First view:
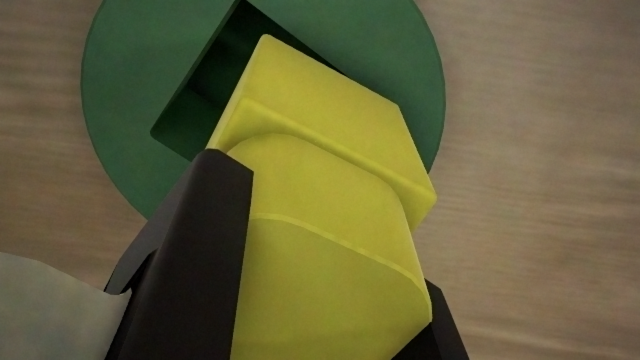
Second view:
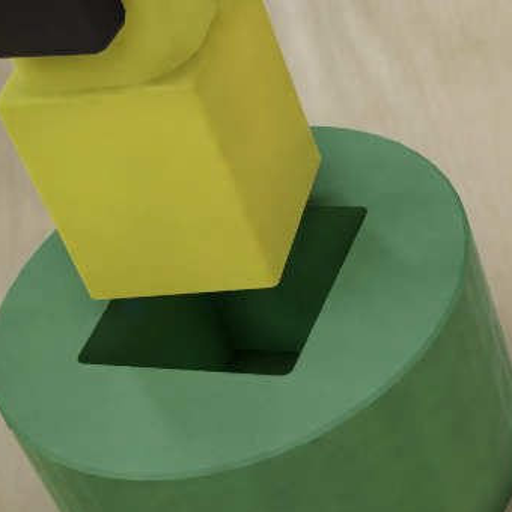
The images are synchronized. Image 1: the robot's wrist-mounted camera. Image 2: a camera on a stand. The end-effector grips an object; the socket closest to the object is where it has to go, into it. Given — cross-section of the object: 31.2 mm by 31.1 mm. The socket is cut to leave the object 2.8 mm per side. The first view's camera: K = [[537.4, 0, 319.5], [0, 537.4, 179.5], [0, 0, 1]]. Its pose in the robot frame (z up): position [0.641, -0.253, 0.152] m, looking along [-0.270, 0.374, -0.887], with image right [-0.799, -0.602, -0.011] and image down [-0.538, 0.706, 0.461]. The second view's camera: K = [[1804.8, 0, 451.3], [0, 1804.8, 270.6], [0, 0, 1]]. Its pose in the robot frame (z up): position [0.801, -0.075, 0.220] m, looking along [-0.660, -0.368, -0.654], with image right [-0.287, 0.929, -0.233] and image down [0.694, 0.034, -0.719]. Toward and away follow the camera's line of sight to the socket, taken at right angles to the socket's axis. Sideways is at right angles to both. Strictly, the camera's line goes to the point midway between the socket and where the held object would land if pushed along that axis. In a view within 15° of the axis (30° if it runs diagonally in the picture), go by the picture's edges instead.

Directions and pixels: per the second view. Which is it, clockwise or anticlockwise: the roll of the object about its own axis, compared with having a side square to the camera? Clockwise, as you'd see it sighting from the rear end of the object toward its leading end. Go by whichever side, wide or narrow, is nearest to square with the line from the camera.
clockwise
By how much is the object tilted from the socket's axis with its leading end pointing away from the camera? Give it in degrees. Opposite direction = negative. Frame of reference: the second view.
-2
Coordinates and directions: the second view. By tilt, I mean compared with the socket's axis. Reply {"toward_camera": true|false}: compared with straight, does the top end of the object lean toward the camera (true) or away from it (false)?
{"toward_camera": false}
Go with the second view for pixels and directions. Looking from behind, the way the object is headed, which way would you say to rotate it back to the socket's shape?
Clockwise.
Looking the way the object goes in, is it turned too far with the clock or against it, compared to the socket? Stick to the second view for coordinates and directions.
Against it
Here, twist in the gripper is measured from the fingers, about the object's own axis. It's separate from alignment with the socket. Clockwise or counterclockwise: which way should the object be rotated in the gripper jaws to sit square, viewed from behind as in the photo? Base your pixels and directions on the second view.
Clockwise
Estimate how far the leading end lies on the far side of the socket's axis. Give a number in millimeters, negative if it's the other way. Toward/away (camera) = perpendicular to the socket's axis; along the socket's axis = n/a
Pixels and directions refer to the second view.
8
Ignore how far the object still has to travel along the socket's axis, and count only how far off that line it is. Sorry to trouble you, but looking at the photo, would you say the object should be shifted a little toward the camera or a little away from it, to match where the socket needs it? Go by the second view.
toward
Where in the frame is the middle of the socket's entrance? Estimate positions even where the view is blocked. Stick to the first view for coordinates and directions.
x=263, y=119
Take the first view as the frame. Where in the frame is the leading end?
x=297, y=134
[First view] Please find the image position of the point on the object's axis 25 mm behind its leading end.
x=294, y=192
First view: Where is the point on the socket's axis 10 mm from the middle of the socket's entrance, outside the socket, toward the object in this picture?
x=258, y=137
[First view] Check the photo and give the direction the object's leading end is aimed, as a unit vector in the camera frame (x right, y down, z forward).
[-0.02, -0.46, 0.89]
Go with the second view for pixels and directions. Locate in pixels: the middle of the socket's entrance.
x=224, y=283
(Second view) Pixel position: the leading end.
x=209, y=227
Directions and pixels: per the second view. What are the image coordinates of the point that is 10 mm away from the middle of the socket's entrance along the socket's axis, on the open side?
x=204, y=236
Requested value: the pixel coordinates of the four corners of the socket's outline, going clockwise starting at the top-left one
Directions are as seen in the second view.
x=168, y=202, x=370, y=206, x=289, y=376, x=74, y=363
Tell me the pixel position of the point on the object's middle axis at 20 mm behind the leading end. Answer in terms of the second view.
x=165, y=127
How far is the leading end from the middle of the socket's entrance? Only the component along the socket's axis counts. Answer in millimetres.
6 mm
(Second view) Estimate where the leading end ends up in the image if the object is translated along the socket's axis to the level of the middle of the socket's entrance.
x=220, y=253
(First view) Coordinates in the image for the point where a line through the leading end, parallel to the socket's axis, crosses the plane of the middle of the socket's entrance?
x=298, y=124
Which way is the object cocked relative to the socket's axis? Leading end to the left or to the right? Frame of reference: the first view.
left
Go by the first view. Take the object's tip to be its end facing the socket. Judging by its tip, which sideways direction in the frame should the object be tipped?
Right
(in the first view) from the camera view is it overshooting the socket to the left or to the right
to the right
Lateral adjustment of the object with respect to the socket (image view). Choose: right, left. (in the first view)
Left
